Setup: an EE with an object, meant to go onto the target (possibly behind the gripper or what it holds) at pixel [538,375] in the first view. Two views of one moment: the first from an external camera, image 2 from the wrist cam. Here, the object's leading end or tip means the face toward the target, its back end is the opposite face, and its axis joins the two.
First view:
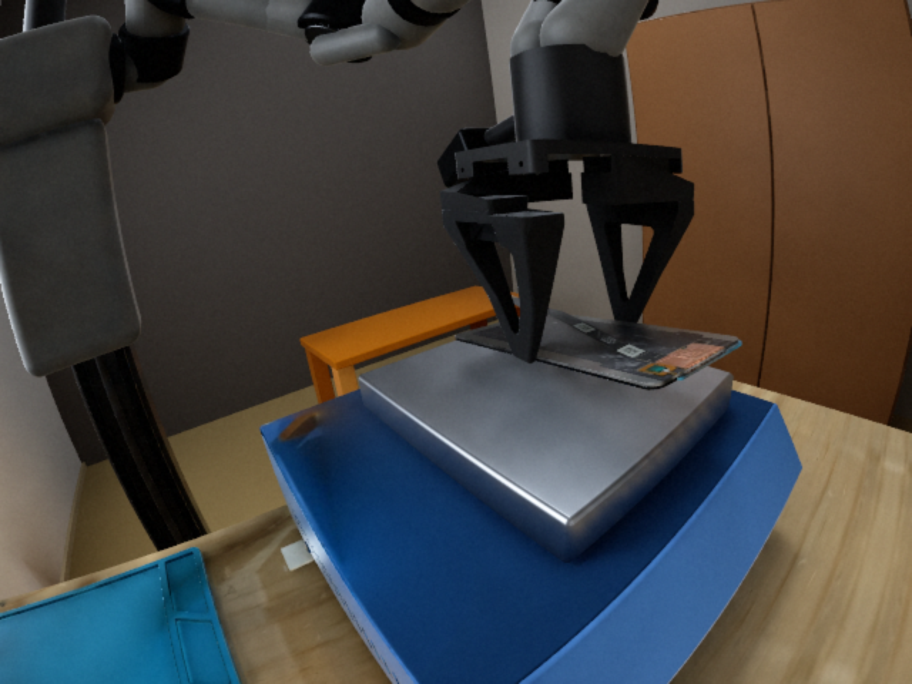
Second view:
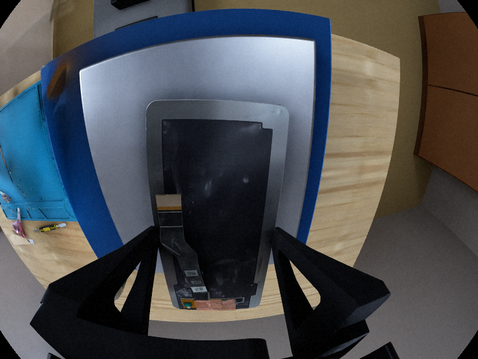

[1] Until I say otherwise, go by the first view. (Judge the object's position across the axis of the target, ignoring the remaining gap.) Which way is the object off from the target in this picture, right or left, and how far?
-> Right, 24.4 mm
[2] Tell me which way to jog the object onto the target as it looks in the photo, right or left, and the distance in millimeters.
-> Left, 24.4 millimeters
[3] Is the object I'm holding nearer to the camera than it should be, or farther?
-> It's nearer than it should be.
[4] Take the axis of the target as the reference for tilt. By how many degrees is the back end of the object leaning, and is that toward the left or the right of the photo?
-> 4°, toward the left.
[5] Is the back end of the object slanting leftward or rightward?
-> It slants leftward.
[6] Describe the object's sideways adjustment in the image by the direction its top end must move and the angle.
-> Right, 4°
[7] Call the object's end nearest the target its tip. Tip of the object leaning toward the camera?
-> Yes
